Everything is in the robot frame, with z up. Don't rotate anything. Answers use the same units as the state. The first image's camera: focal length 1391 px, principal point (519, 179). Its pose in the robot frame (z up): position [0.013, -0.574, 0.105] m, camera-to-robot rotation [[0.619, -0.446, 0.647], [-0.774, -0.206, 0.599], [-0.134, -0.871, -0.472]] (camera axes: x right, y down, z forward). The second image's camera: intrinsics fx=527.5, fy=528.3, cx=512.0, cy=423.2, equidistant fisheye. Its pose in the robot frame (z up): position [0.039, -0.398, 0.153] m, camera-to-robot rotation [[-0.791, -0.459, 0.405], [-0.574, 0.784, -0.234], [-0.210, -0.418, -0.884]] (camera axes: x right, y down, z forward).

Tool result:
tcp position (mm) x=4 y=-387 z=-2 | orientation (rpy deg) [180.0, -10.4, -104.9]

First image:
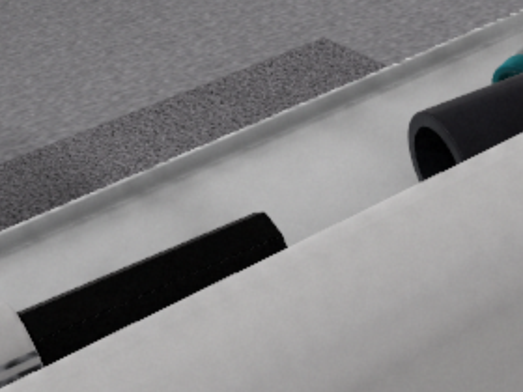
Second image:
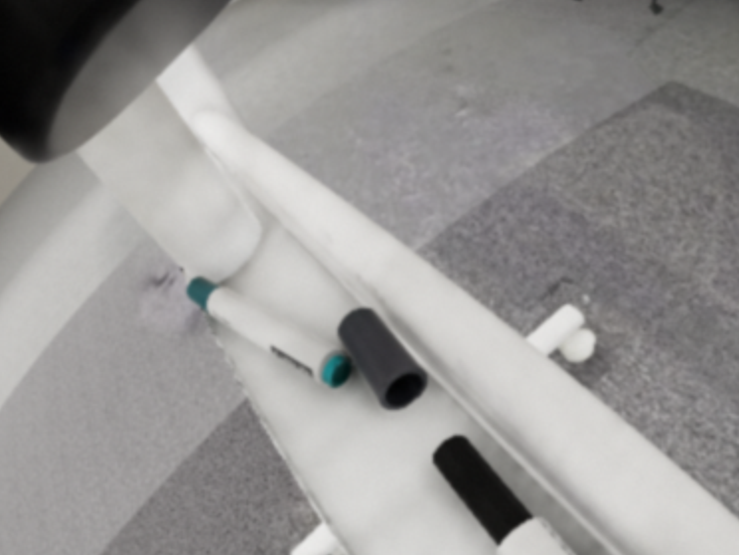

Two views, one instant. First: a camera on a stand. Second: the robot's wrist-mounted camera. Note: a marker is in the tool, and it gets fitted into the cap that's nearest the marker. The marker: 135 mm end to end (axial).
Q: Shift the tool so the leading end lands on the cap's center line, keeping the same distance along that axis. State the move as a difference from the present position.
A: x=0 y=0 z=2
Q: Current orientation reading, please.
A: [180.0, -10.4, -104.9]
